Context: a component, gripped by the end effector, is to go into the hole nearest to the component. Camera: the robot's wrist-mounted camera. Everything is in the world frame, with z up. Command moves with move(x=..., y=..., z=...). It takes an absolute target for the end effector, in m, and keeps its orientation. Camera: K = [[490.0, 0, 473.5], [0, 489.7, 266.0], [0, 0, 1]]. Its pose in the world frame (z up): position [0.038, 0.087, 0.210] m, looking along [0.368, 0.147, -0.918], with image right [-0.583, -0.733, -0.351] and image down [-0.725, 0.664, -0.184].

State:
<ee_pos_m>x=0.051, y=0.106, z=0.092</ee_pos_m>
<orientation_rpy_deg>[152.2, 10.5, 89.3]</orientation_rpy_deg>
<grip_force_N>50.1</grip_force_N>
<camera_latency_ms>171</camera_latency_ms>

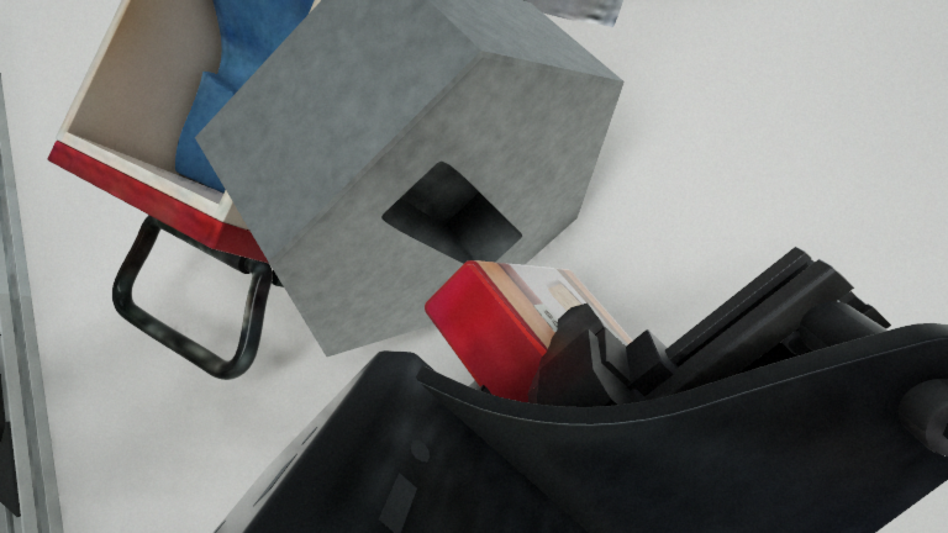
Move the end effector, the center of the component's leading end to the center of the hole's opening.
move(x=0.077, y=0.107, z=0.084)

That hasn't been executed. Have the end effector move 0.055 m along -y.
move(x=0.051, y=0.051, z=0.092)
